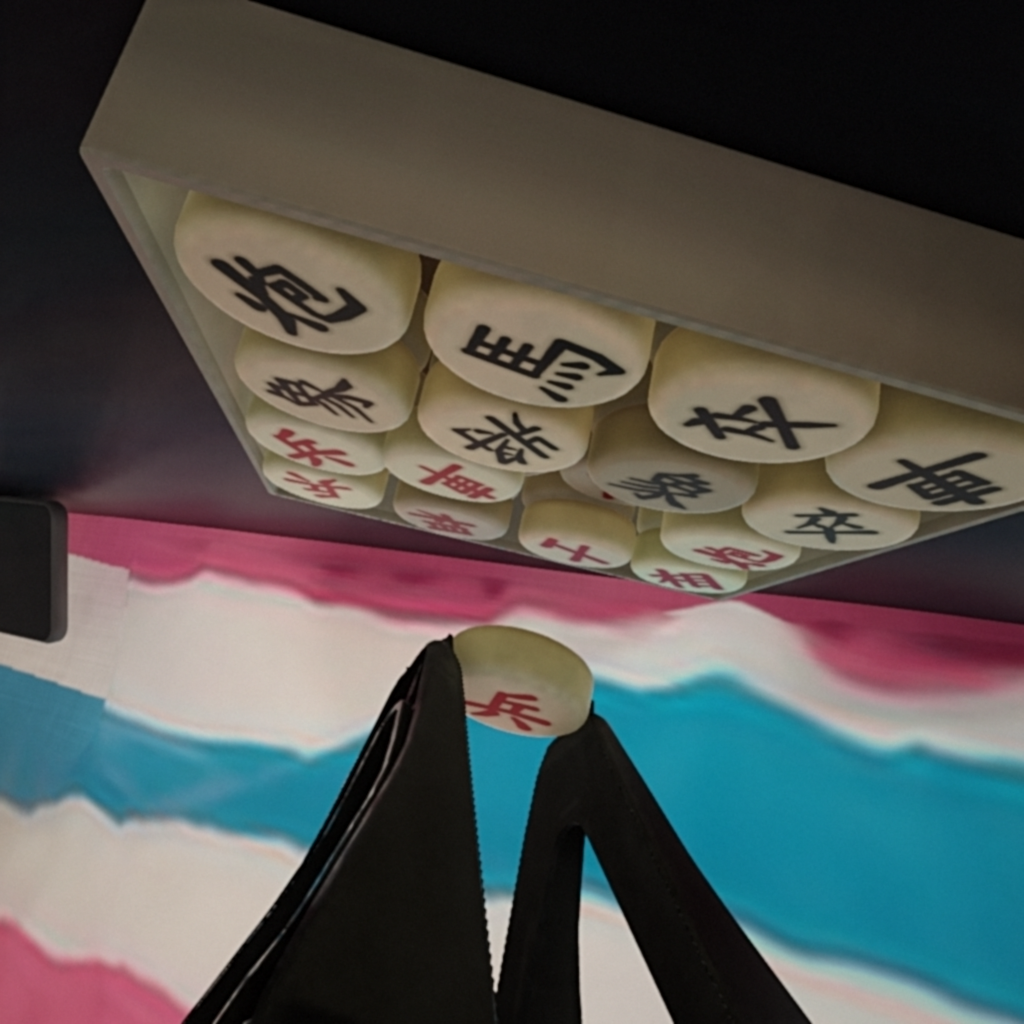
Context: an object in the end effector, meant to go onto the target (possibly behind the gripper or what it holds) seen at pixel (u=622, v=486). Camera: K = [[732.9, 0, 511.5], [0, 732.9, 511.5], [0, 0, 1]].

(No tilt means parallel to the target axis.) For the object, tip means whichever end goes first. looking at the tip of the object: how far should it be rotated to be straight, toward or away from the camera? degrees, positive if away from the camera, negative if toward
-20°
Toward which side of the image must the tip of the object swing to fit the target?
Left
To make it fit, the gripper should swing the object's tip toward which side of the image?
Left
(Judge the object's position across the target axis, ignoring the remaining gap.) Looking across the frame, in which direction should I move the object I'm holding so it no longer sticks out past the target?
To the right.
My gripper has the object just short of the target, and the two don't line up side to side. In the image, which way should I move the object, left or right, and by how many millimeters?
Right, 12.8 mm
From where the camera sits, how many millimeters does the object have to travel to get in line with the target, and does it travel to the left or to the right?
12.8 mm, to the right
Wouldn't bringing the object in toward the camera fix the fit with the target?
No
